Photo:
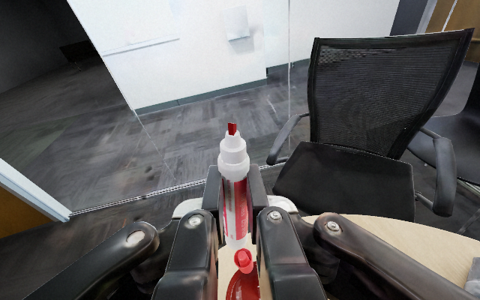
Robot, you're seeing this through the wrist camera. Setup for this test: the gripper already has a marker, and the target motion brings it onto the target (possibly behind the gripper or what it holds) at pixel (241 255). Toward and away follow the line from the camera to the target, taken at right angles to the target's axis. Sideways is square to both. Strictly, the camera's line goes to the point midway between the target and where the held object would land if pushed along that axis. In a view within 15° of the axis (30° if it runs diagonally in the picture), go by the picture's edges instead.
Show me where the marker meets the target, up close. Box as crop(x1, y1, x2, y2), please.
crop(190, 190, 290, 290)
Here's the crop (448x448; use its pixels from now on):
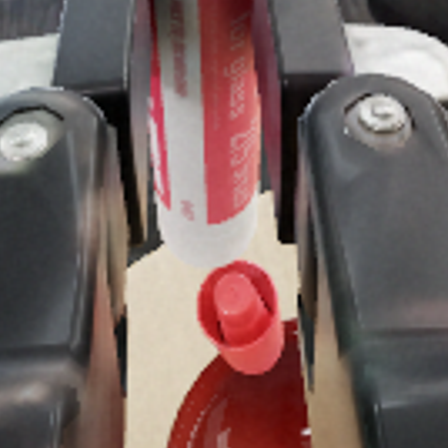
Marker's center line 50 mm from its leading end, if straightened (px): (143, 64)
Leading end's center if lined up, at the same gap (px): (195, 205)
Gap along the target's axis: 40.6 mm
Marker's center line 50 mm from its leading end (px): (202, 62)
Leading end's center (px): (208, 220)
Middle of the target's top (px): (232, 293)
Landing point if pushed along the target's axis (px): (243, 306)
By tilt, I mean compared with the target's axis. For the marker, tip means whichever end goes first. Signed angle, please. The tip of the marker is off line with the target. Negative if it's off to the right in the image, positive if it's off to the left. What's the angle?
9°
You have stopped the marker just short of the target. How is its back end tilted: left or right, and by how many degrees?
Right, 9°
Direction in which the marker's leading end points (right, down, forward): [0.01, 0.77, 0.64]
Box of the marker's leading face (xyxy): [159, 173, 256, 270]
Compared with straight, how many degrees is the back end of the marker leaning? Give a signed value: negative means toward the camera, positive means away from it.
-4°
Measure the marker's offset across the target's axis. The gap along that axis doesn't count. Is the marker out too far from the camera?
No
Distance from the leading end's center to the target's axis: 3.8 mm
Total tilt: 10 deg
